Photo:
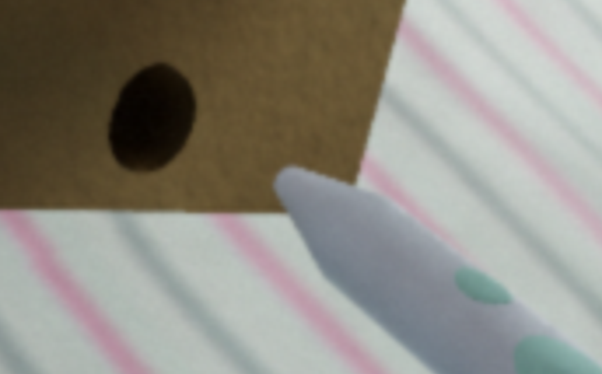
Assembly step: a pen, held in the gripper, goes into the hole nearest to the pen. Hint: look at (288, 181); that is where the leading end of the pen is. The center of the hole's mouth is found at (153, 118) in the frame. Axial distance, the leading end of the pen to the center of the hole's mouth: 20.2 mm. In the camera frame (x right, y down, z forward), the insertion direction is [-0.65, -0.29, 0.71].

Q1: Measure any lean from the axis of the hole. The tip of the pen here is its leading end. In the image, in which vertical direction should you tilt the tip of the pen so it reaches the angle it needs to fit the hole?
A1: Down
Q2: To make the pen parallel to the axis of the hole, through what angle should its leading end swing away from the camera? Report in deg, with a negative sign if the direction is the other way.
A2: -7
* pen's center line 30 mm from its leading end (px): (489, 347)
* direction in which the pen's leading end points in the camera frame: [-0.49, -0.40, 0.78]
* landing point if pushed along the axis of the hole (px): (149, 115)
